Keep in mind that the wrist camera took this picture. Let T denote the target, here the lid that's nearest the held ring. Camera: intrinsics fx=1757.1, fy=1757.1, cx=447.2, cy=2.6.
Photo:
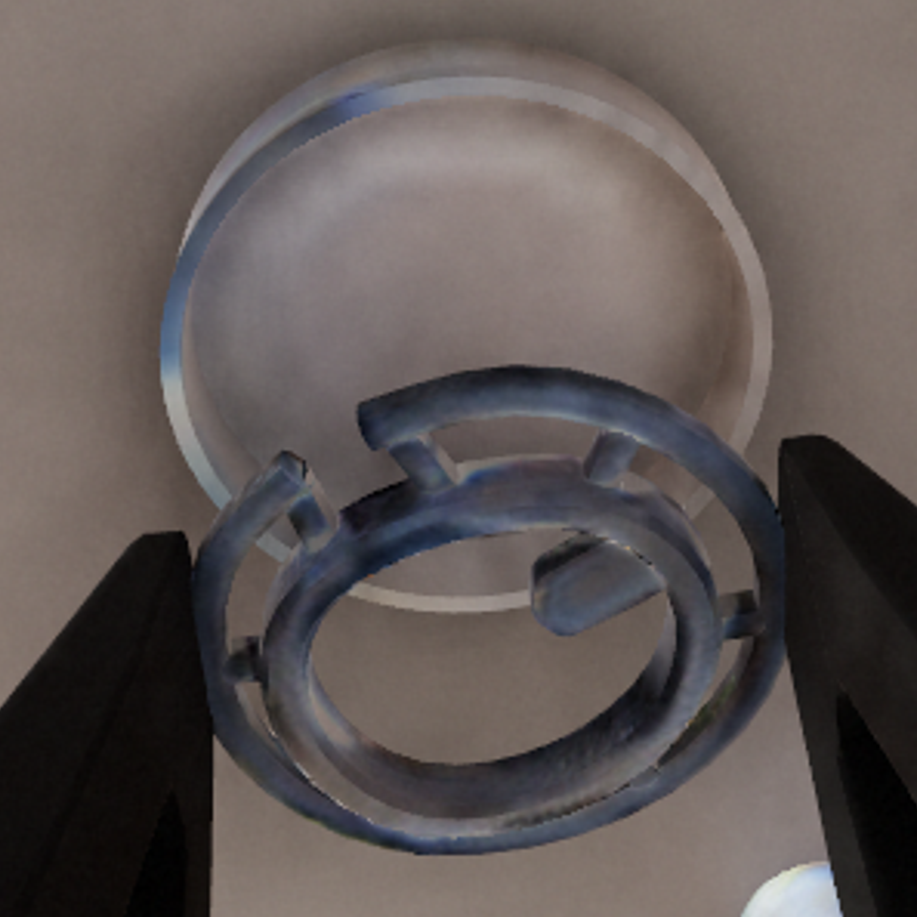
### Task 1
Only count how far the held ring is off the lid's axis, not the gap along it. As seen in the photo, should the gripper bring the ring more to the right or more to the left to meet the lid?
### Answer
It should bring it more to the right.

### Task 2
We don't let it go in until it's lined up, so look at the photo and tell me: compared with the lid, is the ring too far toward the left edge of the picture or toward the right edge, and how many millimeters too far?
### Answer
Toward the left edge, 0.7 mm

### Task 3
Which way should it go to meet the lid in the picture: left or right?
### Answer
Right

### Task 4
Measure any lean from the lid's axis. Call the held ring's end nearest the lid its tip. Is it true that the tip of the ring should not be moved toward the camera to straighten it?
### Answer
Yes

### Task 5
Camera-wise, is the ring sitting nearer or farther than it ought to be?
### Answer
farther

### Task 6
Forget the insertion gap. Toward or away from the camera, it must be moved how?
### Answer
Toward the camera

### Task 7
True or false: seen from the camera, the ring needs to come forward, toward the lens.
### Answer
True
